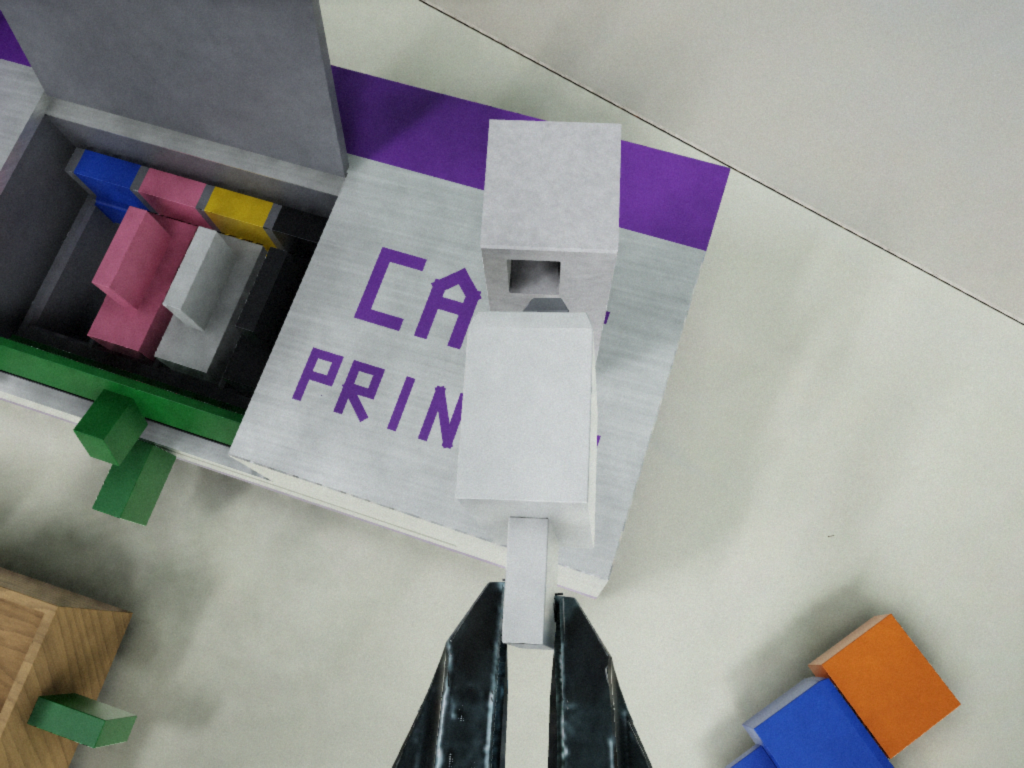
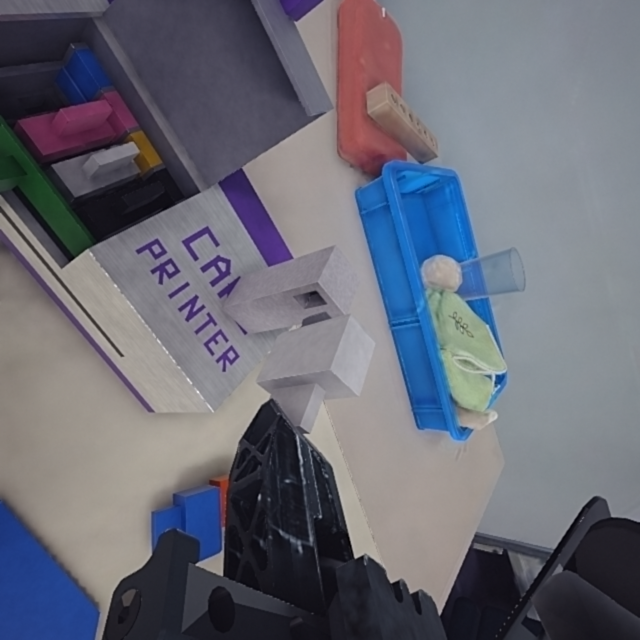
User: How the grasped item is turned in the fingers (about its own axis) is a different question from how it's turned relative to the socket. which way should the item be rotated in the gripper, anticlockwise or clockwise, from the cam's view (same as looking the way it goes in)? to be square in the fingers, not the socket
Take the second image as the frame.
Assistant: clockwise
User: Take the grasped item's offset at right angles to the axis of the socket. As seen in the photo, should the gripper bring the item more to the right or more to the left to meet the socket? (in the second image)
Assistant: It should bring it more to the left.
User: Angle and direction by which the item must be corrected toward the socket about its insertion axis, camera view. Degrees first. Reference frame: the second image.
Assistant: 4° clockwise
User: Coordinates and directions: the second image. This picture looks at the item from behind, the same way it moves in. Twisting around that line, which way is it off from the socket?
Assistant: Counterclockwise.
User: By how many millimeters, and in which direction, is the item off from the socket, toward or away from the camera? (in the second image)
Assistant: 5.0 mm toward the camera
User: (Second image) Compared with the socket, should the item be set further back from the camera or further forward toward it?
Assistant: Further back
